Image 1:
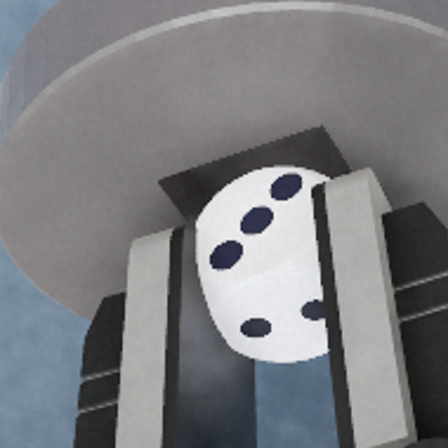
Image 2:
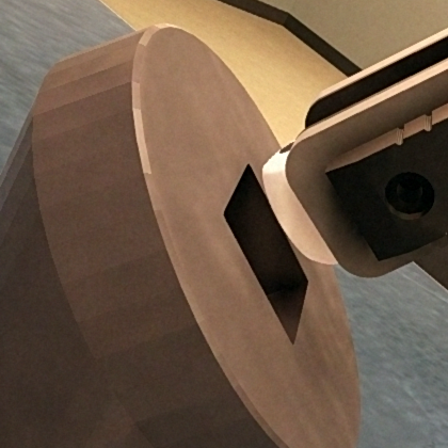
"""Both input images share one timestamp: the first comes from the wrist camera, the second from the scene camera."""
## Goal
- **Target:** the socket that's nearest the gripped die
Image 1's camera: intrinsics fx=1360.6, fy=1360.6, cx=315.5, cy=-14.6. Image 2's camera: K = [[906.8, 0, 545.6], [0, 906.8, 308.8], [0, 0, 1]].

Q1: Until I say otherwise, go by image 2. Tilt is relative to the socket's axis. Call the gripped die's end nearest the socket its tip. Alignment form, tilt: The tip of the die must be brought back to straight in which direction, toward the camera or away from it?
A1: The tip must be brought back 3° toward the camera.
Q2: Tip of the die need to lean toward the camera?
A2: Yes
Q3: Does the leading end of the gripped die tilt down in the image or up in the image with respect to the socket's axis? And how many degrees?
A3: 6 degrees down
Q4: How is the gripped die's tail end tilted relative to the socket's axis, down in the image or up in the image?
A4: up
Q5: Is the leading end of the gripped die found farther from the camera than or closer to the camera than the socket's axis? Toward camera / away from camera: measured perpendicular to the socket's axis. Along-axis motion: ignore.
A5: farther
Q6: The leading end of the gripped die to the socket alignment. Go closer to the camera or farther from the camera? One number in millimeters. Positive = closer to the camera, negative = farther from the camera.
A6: +1
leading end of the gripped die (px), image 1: (281, 212)
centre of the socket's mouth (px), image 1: (272, 202)
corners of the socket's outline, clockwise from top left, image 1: (155, 180), (323, 124), (382, 222), (226, 271)
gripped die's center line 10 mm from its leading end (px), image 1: (284, 275)
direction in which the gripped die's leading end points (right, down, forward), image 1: [-0.05, -0.61, 0.79]
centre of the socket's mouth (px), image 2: (270, 251)
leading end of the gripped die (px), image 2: (291, 212)
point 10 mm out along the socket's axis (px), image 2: (331, 230)
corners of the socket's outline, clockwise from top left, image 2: (248, 161), (308, 281), (293, 347), (222, 214)
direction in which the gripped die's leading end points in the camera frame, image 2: [-0.91, 0.41, 0.10]
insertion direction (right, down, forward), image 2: [-0.95, 0.32, 0.03]
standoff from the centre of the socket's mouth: 5 mm
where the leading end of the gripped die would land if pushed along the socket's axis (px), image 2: (261, 223)
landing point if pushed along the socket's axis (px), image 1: (277, 179)
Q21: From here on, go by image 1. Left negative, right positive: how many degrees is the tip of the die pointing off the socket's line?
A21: 3°
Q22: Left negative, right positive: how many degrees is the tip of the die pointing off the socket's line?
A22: 3°
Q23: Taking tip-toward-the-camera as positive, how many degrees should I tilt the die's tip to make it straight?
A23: 6 degrees
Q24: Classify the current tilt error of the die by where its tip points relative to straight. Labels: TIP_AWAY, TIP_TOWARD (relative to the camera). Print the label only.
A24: TIP_AWAY
